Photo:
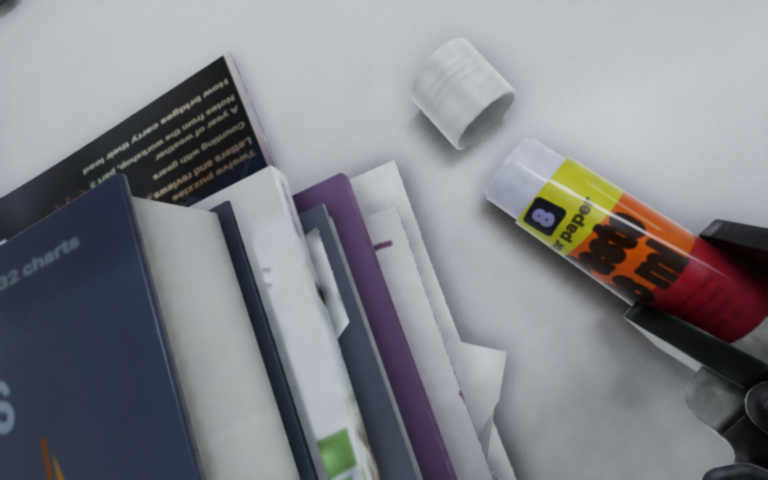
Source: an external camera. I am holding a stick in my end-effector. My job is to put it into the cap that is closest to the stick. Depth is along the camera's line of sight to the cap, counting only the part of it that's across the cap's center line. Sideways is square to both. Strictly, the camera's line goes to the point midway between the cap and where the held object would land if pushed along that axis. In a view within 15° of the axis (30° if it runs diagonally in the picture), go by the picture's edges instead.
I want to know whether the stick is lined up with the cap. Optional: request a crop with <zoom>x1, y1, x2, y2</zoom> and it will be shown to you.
<zoom>348, 10, 768, 430</zoom>
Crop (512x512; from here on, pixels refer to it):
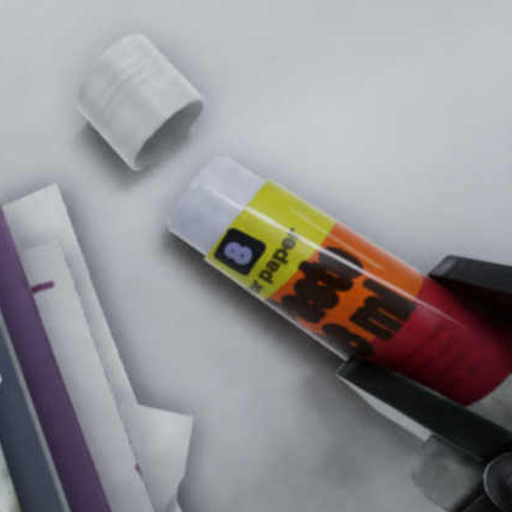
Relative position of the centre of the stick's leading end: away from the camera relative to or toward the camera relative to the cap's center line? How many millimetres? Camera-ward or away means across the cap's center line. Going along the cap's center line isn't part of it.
0 mm
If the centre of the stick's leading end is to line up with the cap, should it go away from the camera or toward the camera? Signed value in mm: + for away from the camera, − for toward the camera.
0
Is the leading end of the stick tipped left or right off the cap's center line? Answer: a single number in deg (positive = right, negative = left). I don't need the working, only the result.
-13
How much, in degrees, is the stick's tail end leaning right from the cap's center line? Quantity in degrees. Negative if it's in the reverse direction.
13
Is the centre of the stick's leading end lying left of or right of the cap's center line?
left
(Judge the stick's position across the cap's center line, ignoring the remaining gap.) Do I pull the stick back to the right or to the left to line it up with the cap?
right
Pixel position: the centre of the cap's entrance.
[167, 136]
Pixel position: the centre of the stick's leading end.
[191, 191]
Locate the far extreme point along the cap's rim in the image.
[174, 145]
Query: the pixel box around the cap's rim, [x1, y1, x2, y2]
[133, 101, 203, 168]
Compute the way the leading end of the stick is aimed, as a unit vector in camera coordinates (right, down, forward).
[-0.74, -0.62, 0.27]
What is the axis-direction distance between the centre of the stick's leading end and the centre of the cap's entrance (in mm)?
18 mm
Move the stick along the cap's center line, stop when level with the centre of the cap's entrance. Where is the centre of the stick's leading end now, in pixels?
[153, 150]
